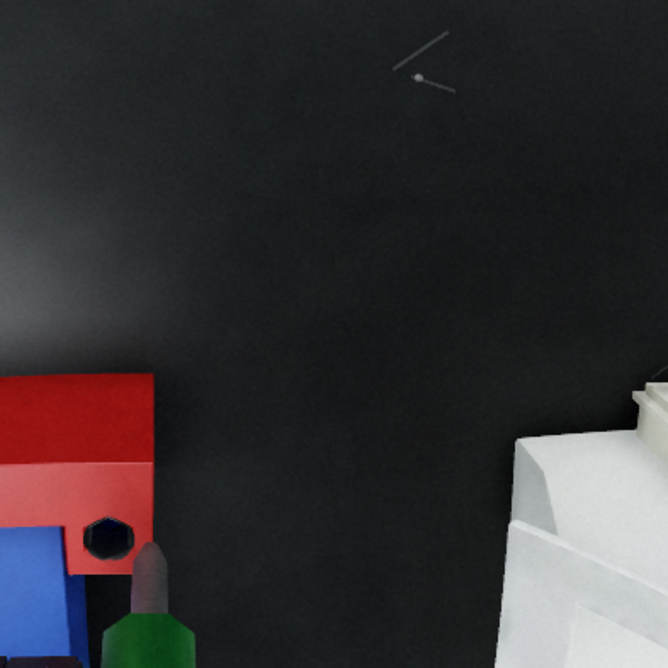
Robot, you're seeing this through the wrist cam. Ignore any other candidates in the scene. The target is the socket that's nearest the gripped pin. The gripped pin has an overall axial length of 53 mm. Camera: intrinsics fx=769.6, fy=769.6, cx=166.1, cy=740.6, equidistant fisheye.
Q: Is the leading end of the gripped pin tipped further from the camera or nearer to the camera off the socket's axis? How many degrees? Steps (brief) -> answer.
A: Leading end at [150, 547]
20 mm back along its center line: [149, 624]
If it were straight, that would be at [149, 617]
The difference has a component of 7.1 px further from the camera
At about 4.81 px/mm, that's 7.1 / 4.81 = 1.5 mm
Its rear end leans asin(1.5 / 20) = 4° that way, so its leading end points nearer to the camera
So: Nearer, 4°
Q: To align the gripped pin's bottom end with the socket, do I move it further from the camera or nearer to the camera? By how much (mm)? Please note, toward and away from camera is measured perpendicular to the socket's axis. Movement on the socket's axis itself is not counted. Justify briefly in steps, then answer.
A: Leading end at [150, 547], socket at [108, 540]
Gap along the axis ≈ 2.6 mm
Pushed straight in, it lands at [150, 539]
Its miss has a component of 2.9 px nearer to the camera
Scale that way ≈ 4.54 px/mm
Offset = 2.9 / 4.54 = 0.6 mm
So: Further, 0.6 mm
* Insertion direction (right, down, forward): [-0.01, -0.75, 0.66]
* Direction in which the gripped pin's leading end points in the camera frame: [0.00, -0.80, 0.60]
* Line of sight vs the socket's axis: 34°
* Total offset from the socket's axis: 7.6 mm
